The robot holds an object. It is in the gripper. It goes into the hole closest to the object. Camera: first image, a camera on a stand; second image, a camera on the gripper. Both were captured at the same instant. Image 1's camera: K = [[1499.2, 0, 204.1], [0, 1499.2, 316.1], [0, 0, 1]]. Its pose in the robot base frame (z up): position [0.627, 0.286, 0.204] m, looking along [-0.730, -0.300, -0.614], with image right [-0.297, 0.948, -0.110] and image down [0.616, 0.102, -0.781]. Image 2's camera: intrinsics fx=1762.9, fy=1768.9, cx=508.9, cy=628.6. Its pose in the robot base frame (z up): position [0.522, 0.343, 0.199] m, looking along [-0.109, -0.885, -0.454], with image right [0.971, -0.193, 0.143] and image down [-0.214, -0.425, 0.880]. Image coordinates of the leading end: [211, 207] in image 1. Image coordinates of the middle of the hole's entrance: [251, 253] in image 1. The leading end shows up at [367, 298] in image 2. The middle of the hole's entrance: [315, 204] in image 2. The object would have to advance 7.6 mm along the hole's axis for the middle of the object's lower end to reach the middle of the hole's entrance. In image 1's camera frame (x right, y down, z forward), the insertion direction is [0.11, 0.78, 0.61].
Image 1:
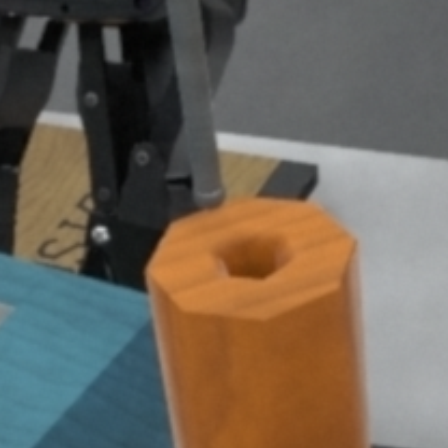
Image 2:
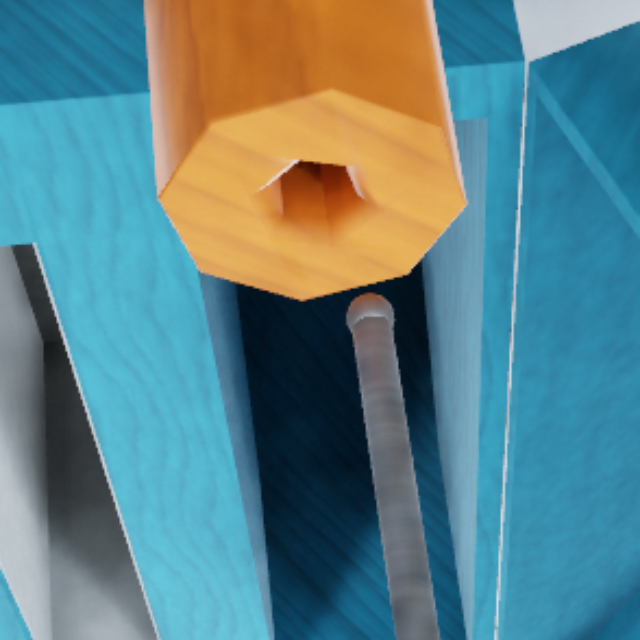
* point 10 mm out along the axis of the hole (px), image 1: [242, 177]
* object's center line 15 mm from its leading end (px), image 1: [194, 85]
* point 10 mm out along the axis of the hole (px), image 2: [328, 309]
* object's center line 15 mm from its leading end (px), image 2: [392, 464]
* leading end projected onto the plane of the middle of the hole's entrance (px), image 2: [357, 221]
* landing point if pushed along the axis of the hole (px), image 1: [219, 264]
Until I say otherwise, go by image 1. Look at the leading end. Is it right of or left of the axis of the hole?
left
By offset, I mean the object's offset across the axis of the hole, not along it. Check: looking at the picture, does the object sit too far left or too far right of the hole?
Too far left
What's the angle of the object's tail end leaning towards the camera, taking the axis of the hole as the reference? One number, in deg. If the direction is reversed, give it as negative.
0
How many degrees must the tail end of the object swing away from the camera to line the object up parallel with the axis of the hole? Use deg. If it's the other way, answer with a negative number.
0
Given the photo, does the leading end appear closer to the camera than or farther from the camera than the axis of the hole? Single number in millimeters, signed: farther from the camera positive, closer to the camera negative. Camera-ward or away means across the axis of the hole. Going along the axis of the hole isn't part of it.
-1.3
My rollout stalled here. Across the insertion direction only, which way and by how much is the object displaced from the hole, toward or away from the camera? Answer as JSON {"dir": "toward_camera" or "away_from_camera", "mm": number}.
{"dir": "toward_camera", "mm": 1.3}
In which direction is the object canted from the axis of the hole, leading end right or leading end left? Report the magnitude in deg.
1° right
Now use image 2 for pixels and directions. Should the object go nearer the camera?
Yes
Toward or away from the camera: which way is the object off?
Away from the camera
